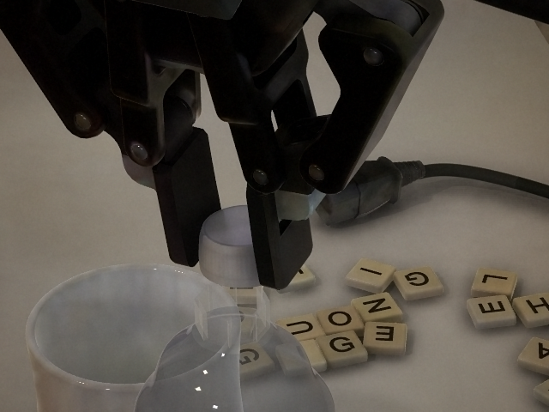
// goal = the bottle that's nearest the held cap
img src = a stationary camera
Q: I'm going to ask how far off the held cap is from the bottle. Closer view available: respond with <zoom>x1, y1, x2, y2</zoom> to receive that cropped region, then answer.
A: <zoom>170, 190, 330, 350</zoom>
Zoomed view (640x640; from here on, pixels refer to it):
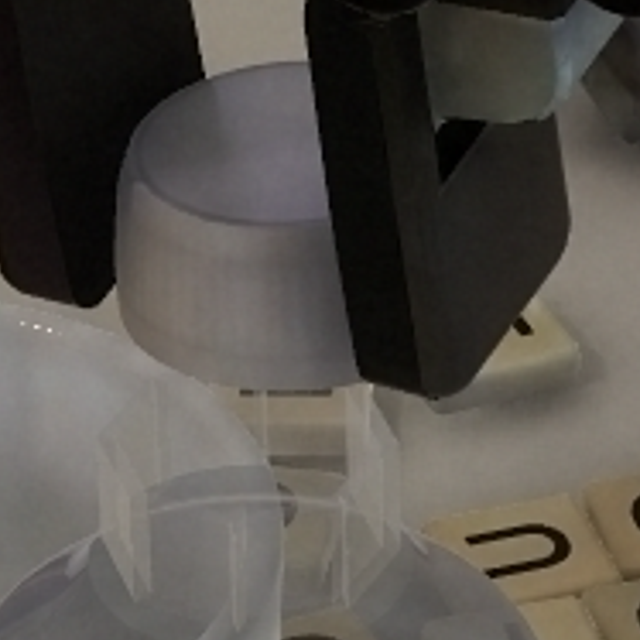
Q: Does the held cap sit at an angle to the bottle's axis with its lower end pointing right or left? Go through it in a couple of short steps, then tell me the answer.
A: Lower end at (304, 290)
10 mm back along its center line: (295, 177)
If it were straight, that would be at (301, 179)
The difference has a component of 6.1 px left
At about 13.4 px/mm, that's 6.1 / 13.4 = 0.5 mm
Its tail end leans asin(0.5 / 10) = 3° that way, so its lower end points right
=> right
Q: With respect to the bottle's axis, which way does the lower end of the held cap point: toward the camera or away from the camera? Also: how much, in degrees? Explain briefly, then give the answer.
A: If it were straight, the held cap would be seen about 56° from end-on
It's seen about 58° from end-on
Its tail end leans 58 - 56 = 2° away from the camera, so its lower end points toward the camera
=> toward, 2°
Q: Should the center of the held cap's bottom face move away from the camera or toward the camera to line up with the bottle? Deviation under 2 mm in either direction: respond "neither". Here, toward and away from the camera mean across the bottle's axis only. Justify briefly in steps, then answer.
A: Lower end at (304, 290), bottle at (246, 439)
Gap along the axis ≈ 9.3 mm
Pushed straight on, it lands at (306, 392)
Its miss has a component of 44.7 px away from the camera
Scale that way ≈ 7.53 px/mm
Offset = 44.7 / 7.53 = 5.9 mm
=> toward
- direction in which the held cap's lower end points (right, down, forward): [0.06, 0.86, 0.50]
